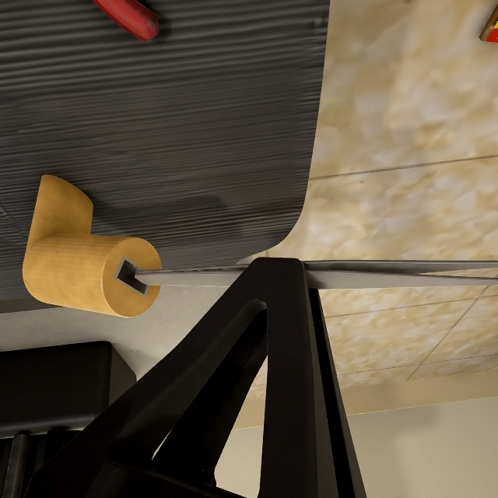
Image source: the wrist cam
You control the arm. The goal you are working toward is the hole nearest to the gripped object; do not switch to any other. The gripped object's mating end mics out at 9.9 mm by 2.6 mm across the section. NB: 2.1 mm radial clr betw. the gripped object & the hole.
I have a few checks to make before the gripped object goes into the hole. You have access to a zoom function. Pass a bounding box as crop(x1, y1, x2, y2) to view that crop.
crop(60, 200, 220, 360)
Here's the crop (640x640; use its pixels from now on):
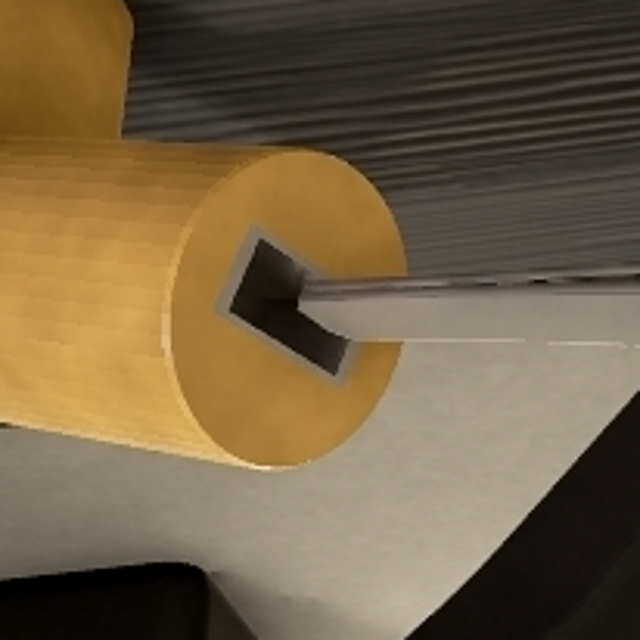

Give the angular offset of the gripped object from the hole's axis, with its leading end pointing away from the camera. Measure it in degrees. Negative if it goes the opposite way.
-3

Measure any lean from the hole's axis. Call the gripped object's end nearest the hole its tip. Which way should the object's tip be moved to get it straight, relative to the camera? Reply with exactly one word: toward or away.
away

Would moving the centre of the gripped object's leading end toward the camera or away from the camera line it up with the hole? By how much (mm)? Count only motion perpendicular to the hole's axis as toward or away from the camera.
2 mm toward

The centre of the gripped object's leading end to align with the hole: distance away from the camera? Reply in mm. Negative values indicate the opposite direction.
-2

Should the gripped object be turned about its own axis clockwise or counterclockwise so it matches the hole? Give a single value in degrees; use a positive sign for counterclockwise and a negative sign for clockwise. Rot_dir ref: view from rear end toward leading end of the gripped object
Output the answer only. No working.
2

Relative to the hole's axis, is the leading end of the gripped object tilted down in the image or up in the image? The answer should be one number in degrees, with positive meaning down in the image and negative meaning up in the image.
6

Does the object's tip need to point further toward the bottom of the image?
No

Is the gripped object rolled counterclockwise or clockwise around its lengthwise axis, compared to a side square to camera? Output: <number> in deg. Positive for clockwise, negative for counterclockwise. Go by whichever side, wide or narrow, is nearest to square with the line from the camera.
27
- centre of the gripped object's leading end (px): (316, 310)
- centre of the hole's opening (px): (298, 308)
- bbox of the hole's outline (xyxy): [228, 237, 363, 376]
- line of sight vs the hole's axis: 44°
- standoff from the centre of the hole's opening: 1 mm
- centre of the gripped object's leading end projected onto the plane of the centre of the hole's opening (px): (312, 310)
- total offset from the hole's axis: 2 mm
